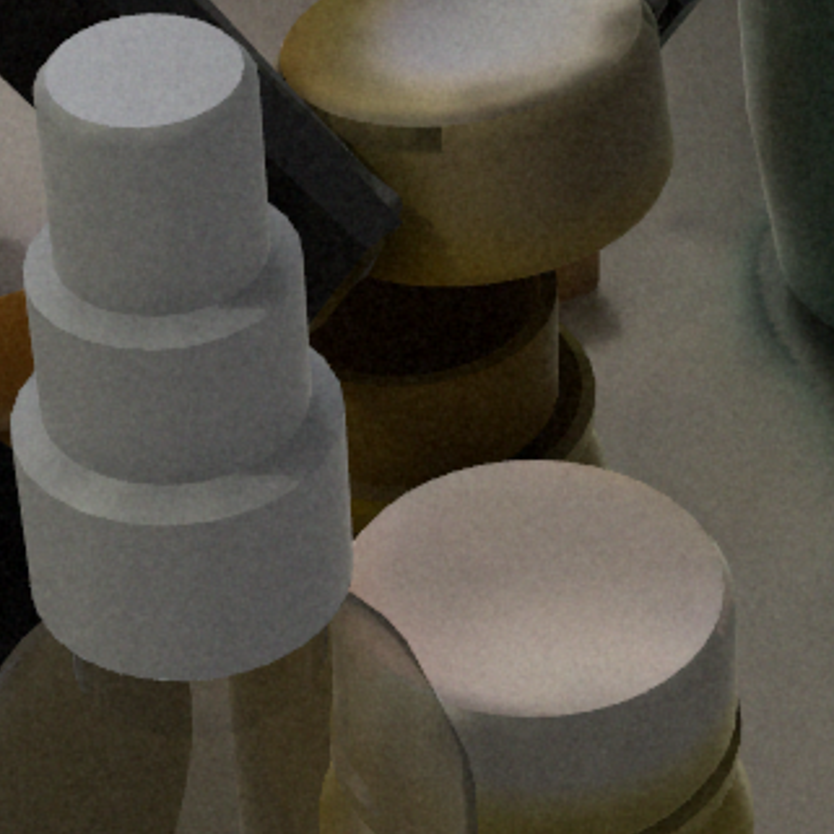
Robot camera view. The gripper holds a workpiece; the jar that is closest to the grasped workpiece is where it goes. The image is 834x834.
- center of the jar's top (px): (401, 288)
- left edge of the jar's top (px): (245, 293)
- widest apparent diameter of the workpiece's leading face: 386 px
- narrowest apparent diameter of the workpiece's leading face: 195 px
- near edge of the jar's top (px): (403, 387)
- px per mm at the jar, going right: 11.9
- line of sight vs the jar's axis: 52 degrees
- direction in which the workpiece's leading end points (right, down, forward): [0.16, 0.81, 0.56]
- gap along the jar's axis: 10.5 mm
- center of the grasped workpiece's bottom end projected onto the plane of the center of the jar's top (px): (485, 287)
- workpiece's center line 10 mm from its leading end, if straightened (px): (480, 86)
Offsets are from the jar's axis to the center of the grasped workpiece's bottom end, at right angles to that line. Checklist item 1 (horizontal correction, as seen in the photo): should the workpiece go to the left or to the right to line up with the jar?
Left
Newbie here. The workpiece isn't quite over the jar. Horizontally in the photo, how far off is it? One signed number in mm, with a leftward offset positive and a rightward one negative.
-7.0 mm
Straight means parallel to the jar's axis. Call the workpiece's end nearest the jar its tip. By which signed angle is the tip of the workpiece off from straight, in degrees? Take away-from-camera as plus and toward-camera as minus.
-6°
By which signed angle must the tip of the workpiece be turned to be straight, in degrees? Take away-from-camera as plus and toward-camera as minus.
+6°
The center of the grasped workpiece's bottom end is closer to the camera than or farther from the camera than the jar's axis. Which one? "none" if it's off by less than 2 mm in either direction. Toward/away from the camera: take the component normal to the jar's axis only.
none
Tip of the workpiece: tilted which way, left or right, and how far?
6° to the right
